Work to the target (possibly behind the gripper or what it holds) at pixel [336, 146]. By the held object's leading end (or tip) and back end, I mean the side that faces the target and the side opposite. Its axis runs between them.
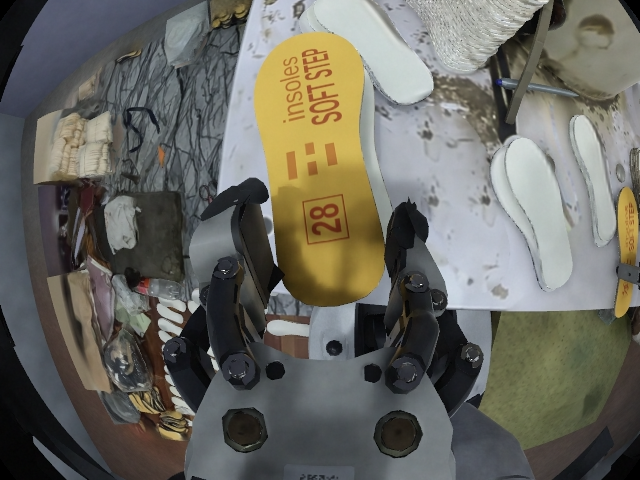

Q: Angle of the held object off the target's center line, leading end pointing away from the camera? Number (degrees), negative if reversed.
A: -13

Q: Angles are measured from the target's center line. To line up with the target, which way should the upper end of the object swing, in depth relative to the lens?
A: Toward the lens

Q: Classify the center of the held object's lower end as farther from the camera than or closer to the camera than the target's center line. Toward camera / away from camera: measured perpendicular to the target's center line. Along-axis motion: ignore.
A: Closer

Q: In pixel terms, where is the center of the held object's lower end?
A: (309, 136)

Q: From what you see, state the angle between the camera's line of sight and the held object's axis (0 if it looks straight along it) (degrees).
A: 33 deg

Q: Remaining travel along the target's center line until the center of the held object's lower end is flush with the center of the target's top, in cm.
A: Unclear from this far: about 3.70 to 5.90 cm. A closer look would settle it.

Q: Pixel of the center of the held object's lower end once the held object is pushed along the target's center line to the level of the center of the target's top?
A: (320, 155)

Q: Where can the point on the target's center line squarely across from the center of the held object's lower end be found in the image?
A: (331, 124)
